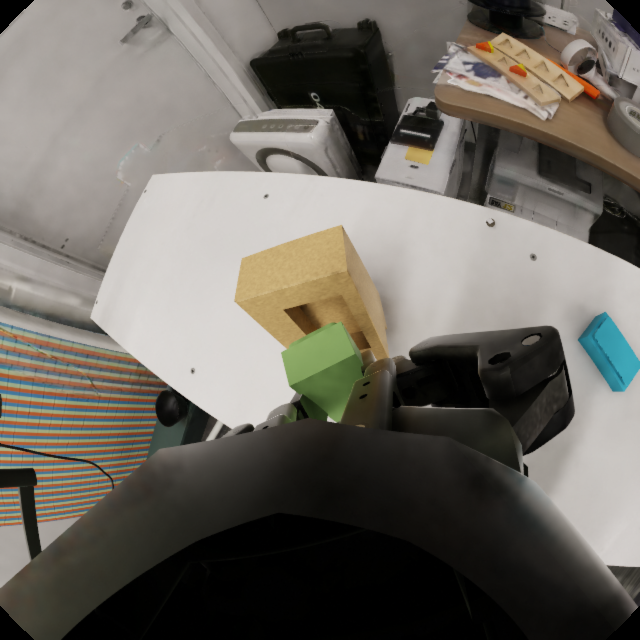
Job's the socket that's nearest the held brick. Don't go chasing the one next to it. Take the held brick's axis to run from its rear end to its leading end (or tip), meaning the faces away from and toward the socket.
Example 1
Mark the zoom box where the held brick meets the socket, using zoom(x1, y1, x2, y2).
zoom(240, 200, 420, 380)
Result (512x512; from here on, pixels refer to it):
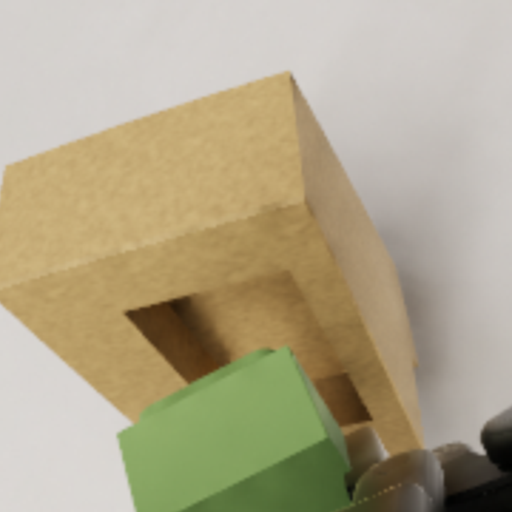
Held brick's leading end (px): (264, 455)
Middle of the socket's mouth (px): (263, 373)
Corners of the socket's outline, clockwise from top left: (122, 312), (288, 269), (373, 420), (245, 446)
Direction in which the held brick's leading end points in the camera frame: [-0.27, -0.69, 0.67]
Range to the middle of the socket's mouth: 17.7 cm
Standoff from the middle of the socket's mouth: 21.4 mm
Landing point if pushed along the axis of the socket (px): (258, 361)
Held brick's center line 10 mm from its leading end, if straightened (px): (266, 504)

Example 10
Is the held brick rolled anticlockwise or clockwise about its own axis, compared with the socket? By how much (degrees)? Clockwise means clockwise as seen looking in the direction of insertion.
Anticlockwise, 1°

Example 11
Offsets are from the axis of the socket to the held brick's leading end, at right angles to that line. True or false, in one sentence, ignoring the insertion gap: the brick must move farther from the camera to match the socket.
True, it must move farther from the camera.

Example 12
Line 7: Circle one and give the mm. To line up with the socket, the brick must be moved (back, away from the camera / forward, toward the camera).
Back, away from the camera, 5.1 mm

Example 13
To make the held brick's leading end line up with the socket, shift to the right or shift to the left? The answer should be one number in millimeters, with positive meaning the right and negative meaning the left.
0.8

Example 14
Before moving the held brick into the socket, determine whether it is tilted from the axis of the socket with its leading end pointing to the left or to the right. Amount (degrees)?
Left, 15°

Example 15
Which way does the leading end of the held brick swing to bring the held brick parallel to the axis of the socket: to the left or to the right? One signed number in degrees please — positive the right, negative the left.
15

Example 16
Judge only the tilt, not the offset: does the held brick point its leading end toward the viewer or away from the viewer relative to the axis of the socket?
Away

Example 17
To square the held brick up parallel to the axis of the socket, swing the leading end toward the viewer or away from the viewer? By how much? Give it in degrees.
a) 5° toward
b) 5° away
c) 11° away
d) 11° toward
d
